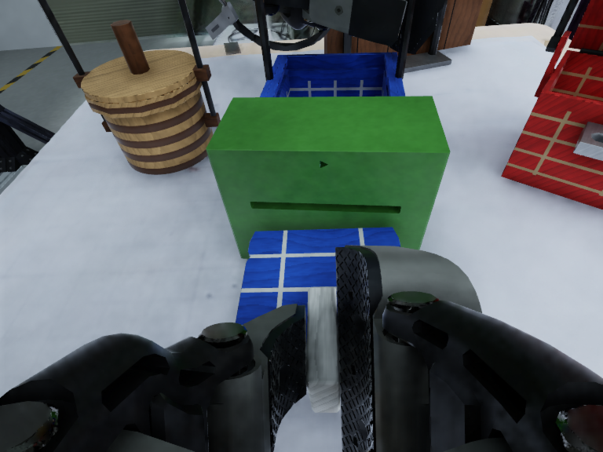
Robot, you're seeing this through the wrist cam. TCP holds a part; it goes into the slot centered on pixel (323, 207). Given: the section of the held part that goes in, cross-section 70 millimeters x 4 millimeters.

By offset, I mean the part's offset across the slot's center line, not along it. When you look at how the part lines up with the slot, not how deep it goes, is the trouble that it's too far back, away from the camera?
Yes
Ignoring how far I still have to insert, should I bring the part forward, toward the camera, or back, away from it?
I should bring it forward.
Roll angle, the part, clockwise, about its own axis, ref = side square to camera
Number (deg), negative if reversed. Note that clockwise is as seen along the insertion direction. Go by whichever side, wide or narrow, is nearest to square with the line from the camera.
-1.2
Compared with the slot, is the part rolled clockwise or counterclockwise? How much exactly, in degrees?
0.9 degrees counterclockwise
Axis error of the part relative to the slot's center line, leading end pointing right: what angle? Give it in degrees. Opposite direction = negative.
-4.7
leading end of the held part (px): (322, 231)
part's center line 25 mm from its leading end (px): (323, 274)
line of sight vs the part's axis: 48.2 degrees
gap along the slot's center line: 0.0050 m
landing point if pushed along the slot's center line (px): (323, 223)
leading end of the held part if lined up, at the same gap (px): (322, 214)
